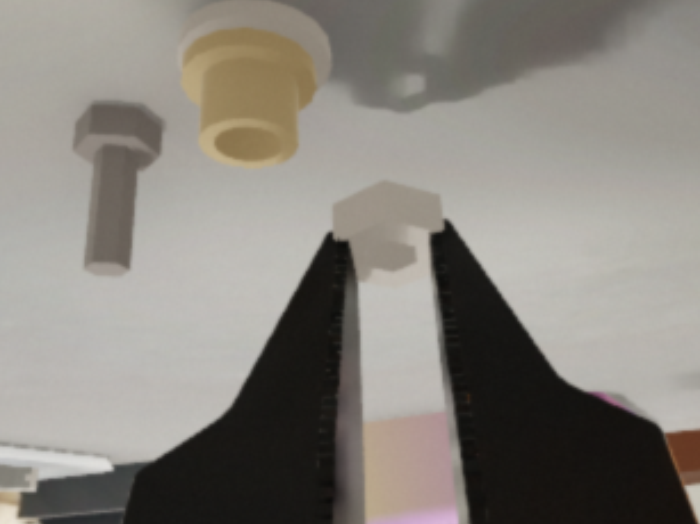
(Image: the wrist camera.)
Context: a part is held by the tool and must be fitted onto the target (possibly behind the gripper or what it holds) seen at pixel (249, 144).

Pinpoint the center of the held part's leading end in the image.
[388, 218]
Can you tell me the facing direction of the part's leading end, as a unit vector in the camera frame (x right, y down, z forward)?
[-0.07, -0.84, 0.54]
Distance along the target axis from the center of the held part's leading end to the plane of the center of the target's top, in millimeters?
6.2 mm
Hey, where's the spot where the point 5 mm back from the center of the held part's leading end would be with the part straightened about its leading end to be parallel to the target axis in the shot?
[391, 261]
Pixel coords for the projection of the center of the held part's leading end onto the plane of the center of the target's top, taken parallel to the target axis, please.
[385, 167]
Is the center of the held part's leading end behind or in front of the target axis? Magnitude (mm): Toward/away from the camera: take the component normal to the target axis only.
5.1 mm behind
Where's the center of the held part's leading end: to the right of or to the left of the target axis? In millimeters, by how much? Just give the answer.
14.3 mm right
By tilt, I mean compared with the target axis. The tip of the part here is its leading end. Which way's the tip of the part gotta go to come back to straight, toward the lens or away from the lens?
Toward
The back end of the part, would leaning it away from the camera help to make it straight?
Yes
